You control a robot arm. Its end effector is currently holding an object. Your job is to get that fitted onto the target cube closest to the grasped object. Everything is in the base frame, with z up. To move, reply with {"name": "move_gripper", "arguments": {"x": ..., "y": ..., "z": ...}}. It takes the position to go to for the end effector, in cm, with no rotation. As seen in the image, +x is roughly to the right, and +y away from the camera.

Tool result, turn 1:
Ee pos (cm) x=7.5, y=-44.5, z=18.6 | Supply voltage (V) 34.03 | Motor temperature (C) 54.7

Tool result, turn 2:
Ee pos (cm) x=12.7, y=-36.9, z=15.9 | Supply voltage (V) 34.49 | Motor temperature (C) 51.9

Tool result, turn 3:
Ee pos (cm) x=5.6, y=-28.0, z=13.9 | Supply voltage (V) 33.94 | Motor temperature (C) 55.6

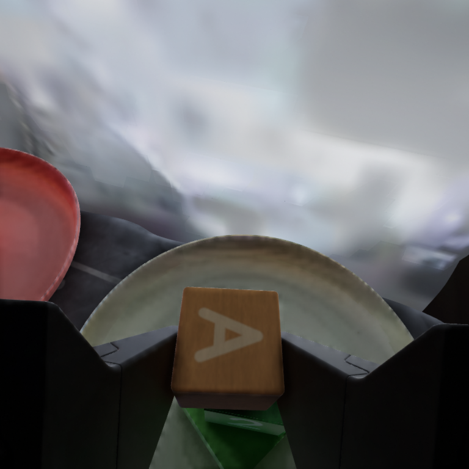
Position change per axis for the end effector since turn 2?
x=-7.1, y=8.9, z=-2.0
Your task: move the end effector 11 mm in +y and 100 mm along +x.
{"name": "move_gripper", "arguments": {"x": 15.6, "y": -26.9, "z": 13.9}}
